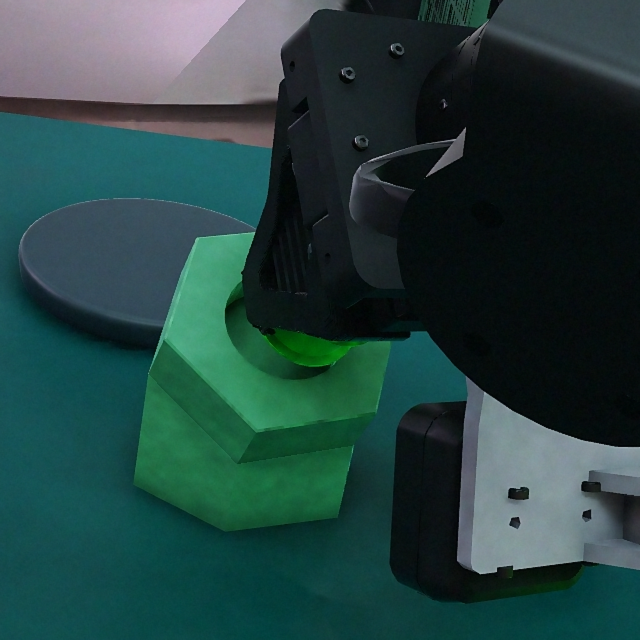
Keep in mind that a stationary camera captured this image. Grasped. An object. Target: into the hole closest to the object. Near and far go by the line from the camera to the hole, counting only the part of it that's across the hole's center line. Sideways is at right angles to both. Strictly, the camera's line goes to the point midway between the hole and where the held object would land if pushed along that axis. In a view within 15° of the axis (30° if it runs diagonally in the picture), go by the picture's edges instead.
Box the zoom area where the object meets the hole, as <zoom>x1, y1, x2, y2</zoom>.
<zoom>200, 210, 430, 440</zoom>
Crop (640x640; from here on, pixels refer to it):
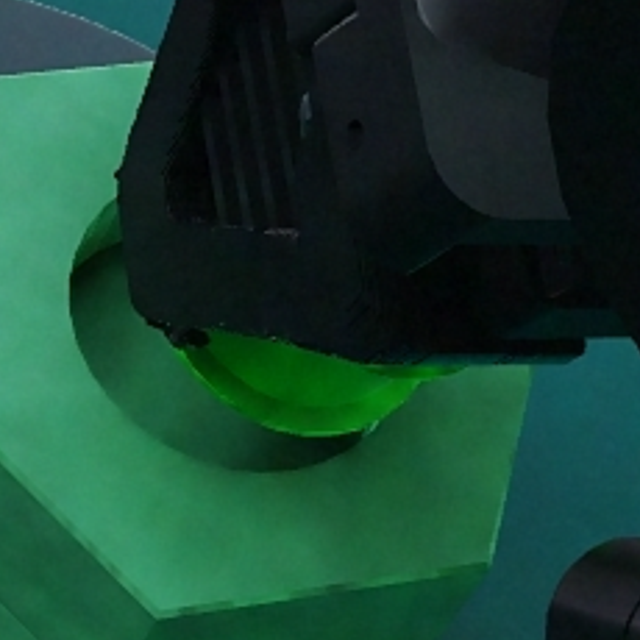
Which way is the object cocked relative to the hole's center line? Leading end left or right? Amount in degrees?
Left, 15 degrees
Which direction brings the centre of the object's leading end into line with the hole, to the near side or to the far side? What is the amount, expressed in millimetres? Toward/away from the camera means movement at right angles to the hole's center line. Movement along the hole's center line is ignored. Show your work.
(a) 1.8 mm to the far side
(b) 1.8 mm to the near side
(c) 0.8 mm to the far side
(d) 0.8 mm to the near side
Leading end at [283, 278], hole at [238, 316]
Gap along the axis ≈ 7.3 mm
Pushed straight in, it lands at [262, 314]
Its miss has a component of 14.1 px to the far side
Scale that way ≈ 8.03 px/mm
Offset = 14.1 / 8.03 = 1.8 mm
So: b
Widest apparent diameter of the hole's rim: 350 px
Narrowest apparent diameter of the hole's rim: 286 px
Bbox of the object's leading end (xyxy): [133, 121, 427, 439]
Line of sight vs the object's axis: 37 degrees
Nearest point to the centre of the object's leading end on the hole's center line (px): [259, 281]
